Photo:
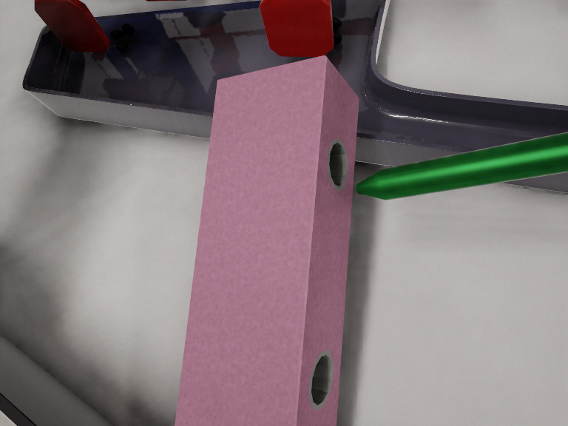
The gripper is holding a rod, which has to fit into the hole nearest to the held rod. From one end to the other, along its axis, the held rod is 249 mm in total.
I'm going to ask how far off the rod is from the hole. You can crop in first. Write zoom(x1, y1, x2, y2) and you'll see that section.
zoom(290, 80, 460, 250)
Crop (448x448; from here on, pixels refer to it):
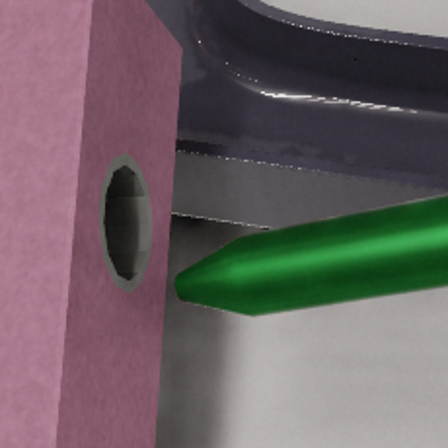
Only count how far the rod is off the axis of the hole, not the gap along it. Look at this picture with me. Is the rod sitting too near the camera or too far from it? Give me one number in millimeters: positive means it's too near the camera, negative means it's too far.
+1.6 mm
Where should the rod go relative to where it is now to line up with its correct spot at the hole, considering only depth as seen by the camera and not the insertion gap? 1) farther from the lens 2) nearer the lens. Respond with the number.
1
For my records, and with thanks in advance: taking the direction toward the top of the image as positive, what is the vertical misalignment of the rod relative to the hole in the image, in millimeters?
-7.8 mm
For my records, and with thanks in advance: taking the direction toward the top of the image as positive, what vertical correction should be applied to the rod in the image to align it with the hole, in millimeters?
+7.8 mm
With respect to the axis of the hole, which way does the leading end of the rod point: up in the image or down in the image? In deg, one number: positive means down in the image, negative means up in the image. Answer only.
8
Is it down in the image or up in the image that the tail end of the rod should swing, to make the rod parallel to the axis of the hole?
Down
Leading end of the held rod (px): [178, 288]
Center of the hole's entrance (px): [127, 223]
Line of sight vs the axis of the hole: 67°
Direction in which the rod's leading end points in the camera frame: [-0.86, 0.14, 0.50]
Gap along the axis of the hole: 6.7 mm
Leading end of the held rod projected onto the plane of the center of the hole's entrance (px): [123, 289]
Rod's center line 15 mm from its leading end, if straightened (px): [312, 285]
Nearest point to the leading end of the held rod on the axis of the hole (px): [181, 220]
